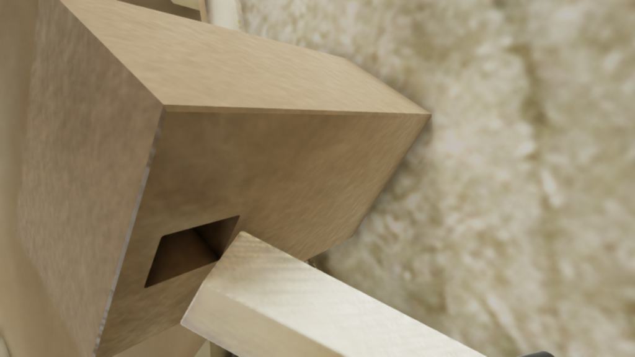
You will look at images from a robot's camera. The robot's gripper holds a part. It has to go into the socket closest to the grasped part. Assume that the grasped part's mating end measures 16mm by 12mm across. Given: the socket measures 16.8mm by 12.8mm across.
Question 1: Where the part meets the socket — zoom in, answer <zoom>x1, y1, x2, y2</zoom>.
<zoom>110, 17, 450, 357</zoom>
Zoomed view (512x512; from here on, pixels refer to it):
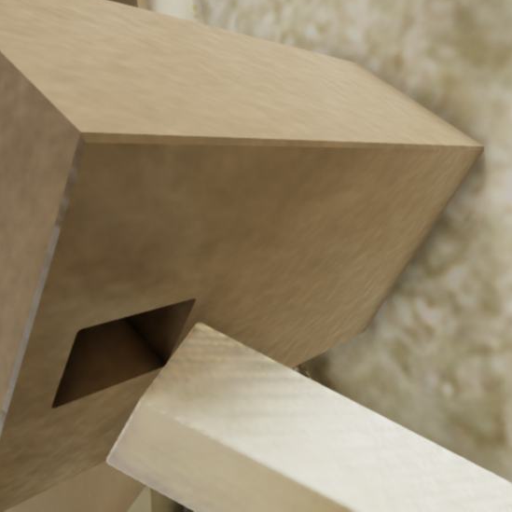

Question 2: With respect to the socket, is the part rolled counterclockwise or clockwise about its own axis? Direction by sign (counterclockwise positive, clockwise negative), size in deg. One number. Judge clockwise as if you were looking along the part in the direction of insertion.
-1

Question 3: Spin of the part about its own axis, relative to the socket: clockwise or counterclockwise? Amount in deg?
Clockwise, 1°

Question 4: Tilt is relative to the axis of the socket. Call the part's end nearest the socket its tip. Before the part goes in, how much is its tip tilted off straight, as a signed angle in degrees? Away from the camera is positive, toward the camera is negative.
-18°

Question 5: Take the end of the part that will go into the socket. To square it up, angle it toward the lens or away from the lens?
Away from the lens

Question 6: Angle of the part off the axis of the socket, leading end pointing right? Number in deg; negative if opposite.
-21

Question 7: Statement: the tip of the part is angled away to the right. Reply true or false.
false
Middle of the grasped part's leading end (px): (151,384)
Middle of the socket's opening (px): (127,350)
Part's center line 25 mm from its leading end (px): (336,485)
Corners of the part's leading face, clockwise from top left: (194,317), (165,377), (102,463), (133,395)
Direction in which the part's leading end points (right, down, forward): [-0.87, -0.48, -0.01]
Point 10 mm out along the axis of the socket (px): (175,409)
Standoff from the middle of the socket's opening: 0.006 m
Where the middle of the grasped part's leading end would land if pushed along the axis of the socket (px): (126,352)
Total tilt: 27°
